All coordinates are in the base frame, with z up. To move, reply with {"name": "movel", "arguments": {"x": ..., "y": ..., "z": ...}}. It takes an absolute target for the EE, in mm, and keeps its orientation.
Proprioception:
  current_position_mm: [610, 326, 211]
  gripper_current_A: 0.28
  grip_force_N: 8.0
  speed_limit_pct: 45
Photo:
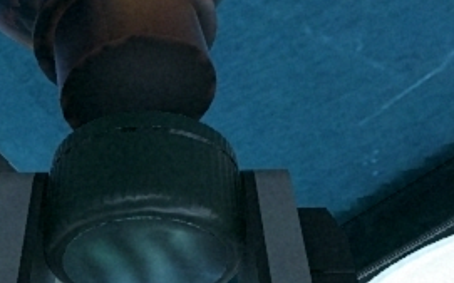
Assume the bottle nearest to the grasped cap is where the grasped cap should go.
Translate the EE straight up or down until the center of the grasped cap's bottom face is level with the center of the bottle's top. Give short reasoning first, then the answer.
Now at [610, 326, 211]
Move by [0, 0, -10]
x: 610 + 0 = 610
y: 326 + 0 = 326
z: 211 - 10 = 201
Answer: {"name": "movel", "arguments": {"x": 610, "y": 326, "z": 201}}
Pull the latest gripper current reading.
0.28 A
